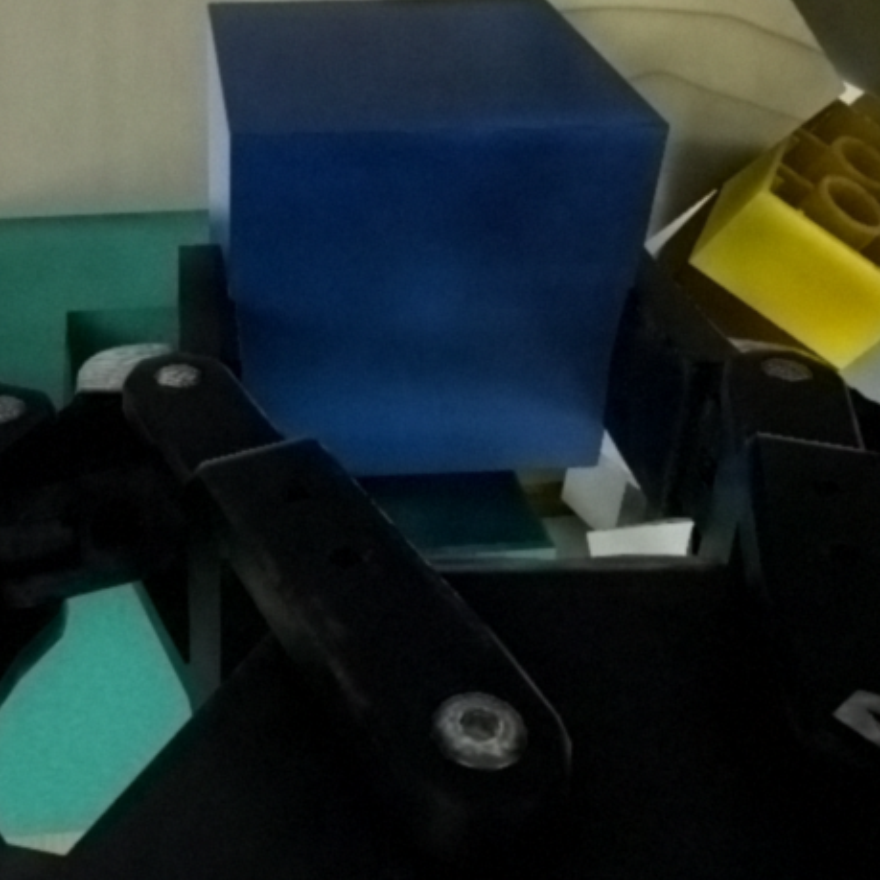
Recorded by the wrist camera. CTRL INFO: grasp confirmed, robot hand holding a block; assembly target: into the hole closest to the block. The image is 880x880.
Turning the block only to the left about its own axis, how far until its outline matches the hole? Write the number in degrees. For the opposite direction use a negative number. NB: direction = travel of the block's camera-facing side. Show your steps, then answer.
Across its leading end, its midline runs from [218, 377] to [544, 365]
Matched to the hole, that would run from [218, 380] to [542, 361]
So it's rolled about 2° to the left
=> -2

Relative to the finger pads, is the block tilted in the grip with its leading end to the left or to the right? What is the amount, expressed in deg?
0°

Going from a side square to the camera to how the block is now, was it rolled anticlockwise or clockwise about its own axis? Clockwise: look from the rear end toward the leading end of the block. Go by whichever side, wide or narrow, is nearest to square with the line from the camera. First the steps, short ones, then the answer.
Across its leading end, its midline runs from [218, 377] to [544, 365]
Square to the camera, that would run from [220, 356] to [551, 386]
So it's rolled about 13° anticlockwise
=> anticlockwise

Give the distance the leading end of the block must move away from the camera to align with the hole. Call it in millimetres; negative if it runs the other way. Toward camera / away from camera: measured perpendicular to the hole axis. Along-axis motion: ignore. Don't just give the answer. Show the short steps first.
Leading end at [382, 371], hole at [225, 377]
Gap along the axis ≈ 4.8 mm
Pushed straight in, it lands at [380, 396]
Its miss has a component of 13.8 px nearer to the camera
Scale that way ≈ 3.24 px/mm
Offset = 13.8 / 3.24 = 4.3 mm
=> 4.3

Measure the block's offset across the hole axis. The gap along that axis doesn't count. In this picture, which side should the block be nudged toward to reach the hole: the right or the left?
It should be nudged toward the left.

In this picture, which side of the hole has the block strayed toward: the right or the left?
It has strayed toward the right.

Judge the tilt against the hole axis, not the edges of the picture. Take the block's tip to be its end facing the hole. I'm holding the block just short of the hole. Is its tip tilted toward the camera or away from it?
Away from the camera.

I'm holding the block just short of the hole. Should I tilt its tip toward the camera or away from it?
Toward the camera.
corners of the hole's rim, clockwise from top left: [66, 311], [353, 296], [424, 458], [60, 481]
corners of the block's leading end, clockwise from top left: [209, 293], [501, 283], [598, 468], [229, 483]
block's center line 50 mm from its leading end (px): [407, 69]
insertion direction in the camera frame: [0.01, 0.89, 0.46]
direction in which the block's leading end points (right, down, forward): [0.01, 0.85, 0.52]
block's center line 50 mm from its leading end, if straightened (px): [403, 60]
